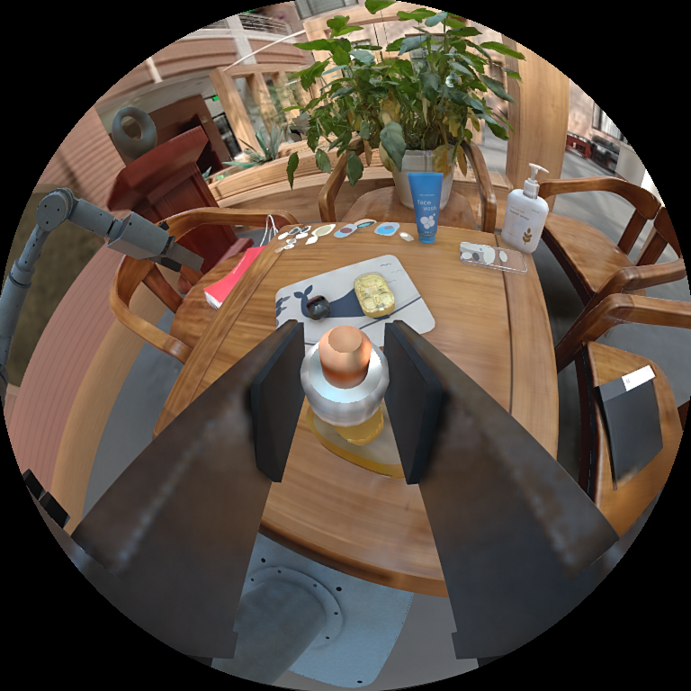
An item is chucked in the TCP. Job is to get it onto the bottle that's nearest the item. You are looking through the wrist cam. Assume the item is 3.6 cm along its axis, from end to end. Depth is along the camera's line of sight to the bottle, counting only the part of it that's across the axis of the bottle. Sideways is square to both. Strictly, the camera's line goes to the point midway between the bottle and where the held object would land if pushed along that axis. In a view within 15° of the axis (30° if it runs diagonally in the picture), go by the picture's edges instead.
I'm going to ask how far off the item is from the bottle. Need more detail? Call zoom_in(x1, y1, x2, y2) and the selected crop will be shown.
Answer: zoom_in(280, 300, 440, 460)
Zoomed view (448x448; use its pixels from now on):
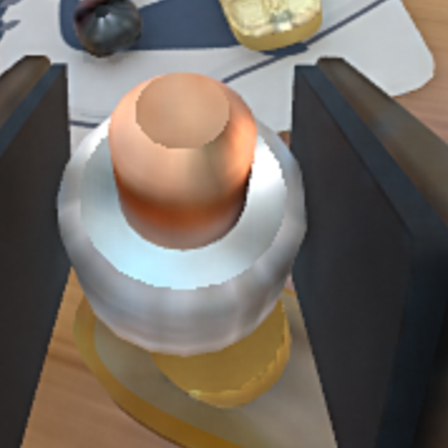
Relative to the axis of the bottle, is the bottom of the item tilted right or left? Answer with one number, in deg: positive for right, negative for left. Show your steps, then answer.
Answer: Bottom at [182, 252]
30 mm back along its center line: [182, 142]
If it were straight, that would be at [121, 148]
The difference has a component of 54.8 px right
At about 9.39 px/mm, that's 54.8 / 9.39 = 5.8 mm
Its back end leans asin(5.8 / 30) = 11° that way, so its bottom points left
Answer: -11
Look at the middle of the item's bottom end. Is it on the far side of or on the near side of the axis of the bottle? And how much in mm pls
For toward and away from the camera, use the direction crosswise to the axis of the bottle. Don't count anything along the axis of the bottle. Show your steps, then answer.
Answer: Bottom at [182, 252], bottle at [213, 323]
Gap along the axis ≈ 24.6 mm
Pushed straight on, it lands at [212, 302]
Its miss has a component of 18.0 px to the far side
Scale that way ≈ 5.29 px/mm
Offset = 18.0 / 5.29 = 3.4 mm
Answer: Far side, 3.4 mm
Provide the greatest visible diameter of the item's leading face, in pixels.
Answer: 212 px
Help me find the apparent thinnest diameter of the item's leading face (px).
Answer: 193 px
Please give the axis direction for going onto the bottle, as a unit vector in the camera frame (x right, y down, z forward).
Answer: [0.22, 0.53, 0.82]
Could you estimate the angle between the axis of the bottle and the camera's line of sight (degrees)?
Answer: 19 degrees
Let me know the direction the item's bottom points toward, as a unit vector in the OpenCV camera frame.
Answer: [0.00, 0.55, 0.84]
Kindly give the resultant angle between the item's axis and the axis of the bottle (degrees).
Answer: 13 degrees
